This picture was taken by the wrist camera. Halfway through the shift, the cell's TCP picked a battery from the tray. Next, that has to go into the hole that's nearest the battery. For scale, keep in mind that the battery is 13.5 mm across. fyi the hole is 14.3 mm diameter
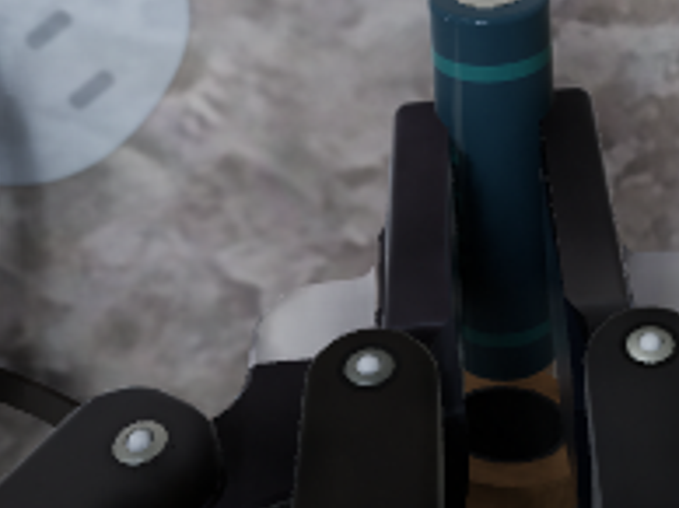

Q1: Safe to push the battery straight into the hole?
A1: No. Swing the battery's rear end 6.7° to the right and 7.2° away from the viewer, pivoting on its leading end. Shift the battery 0.7 mm to the right and 4.0 mm toward the viewer. Then slide it straight in.
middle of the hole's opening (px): (506, 423)
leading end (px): (507, 349)
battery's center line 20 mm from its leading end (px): (500, 215)
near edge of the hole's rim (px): (503, 459)
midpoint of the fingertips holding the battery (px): (497, 160)
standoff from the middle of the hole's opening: 7.9 mm
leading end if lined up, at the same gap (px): (511, 368)
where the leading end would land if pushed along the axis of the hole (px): (502, 403)
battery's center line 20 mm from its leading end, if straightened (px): (521, 205)
